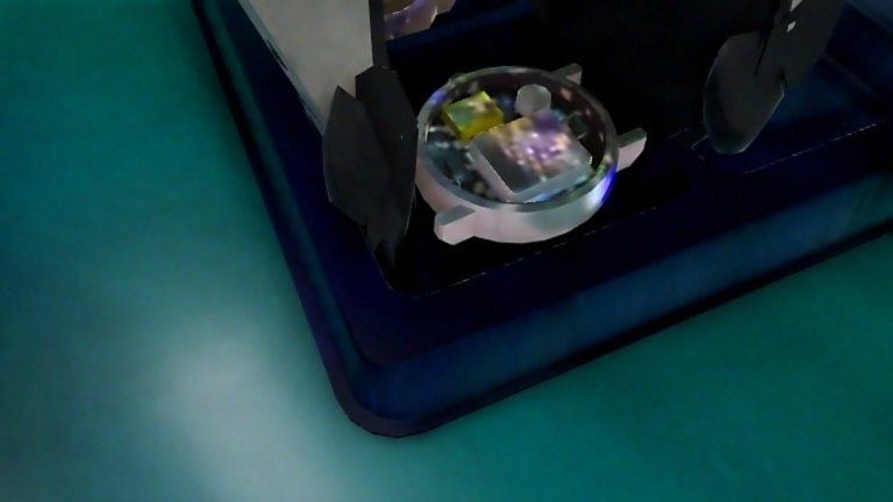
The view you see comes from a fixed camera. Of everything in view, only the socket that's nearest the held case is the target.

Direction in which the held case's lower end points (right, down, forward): [0.01, 0.57, 0.82]
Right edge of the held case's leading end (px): (608, 174)
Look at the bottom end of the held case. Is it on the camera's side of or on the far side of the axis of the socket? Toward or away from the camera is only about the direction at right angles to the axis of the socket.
Camera's side
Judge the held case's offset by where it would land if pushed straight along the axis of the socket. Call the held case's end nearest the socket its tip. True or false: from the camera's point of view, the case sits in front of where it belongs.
True
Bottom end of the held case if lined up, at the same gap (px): (482, 122)
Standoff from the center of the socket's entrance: 2 mm
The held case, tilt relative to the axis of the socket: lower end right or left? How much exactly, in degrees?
Left, 0.9°
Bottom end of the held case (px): (511, 169)
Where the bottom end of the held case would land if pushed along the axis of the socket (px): (510, 177)
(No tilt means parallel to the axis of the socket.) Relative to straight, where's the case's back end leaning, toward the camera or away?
It's leaning toward the camera.
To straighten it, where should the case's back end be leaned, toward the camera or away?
It should be leaned away from the camera.
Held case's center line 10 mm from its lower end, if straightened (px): (514, 130)
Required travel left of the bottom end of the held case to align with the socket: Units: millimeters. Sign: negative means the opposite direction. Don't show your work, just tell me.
+6
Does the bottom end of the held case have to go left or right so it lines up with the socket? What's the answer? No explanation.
Left
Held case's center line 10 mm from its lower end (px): (515, 131)
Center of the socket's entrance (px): (481, 131)
